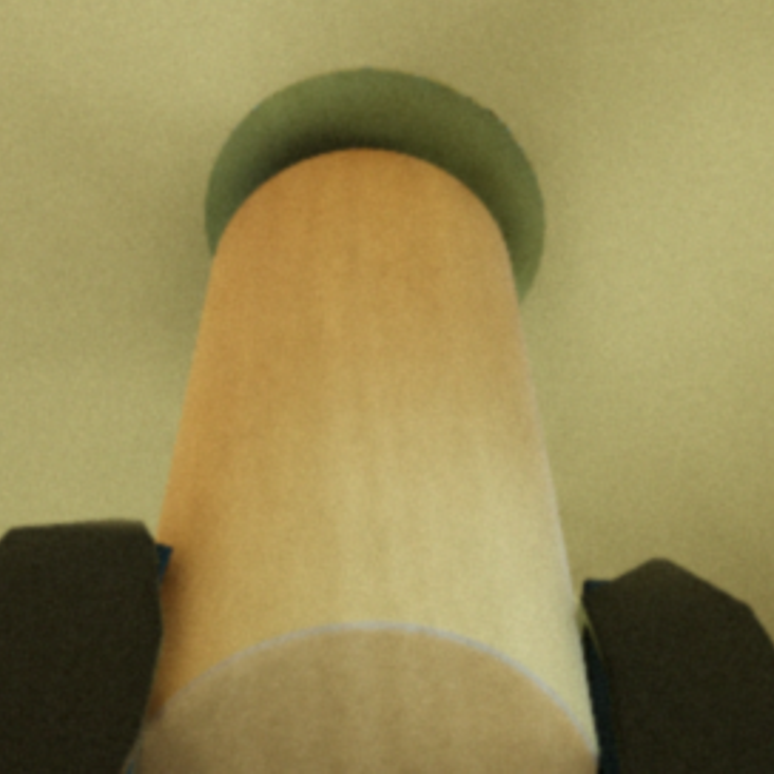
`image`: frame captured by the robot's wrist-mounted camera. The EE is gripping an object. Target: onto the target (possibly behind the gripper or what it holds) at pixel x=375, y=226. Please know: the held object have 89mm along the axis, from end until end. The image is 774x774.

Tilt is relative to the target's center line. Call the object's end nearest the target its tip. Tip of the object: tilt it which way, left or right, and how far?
5° to the right
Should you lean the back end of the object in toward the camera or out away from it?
away
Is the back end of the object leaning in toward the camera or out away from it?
toward
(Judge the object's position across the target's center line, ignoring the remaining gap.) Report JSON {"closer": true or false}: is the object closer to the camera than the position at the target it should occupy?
{"closer": false}
